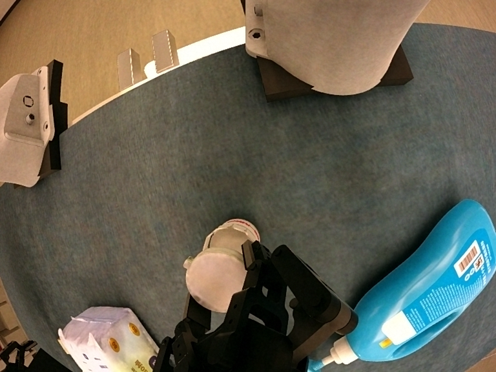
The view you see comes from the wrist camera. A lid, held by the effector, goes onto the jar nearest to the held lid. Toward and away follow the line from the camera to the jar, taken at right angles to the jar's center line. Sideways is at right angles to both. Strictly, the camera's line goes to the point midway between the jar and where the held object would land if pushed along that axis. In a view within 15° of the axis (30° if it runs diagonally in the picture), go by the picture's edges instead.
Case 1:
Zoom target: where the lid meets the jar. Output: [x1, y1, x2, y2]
[160, 210, 300, 350]
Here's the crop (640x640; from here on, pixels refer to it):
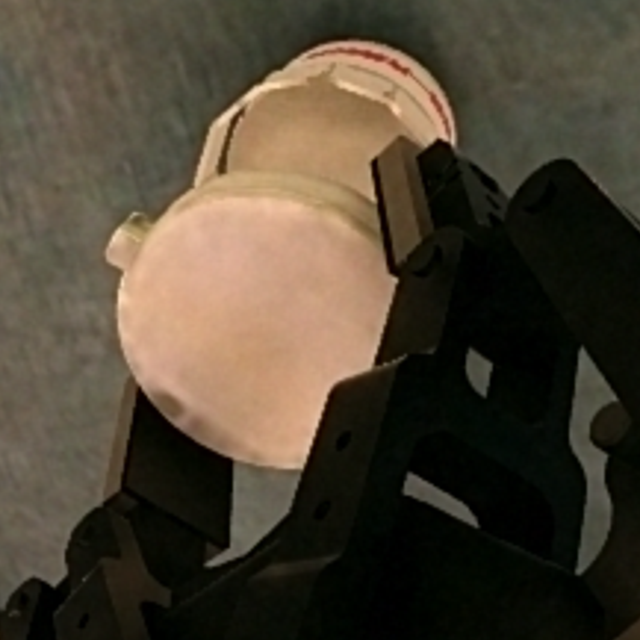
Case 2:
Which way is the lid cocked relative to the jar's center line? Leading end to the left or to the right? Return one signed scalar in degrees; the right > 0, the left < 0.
-1
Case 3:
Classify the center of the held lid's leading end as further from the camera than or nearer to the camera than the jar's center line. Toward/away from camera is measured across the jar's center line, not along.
Further
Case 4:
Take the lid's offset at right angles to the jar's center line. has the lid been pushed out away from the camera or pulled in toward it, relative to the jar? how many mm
pushed out away from the camera, 9.4 mm
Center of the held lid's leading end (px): [283, 306]
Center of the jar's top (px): [317, 200]
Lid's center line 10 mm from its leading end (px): [271, 331]
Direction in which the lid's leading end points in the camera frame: [0.10, -0.04, 0.99]
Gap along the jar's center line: 27.5 mm
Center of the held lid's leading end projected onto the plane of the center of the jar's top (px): [315, 247]
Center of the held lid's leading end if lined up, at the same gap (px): [285, 254]
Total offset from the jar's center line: 10.3 mm
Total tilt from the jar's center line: 2°
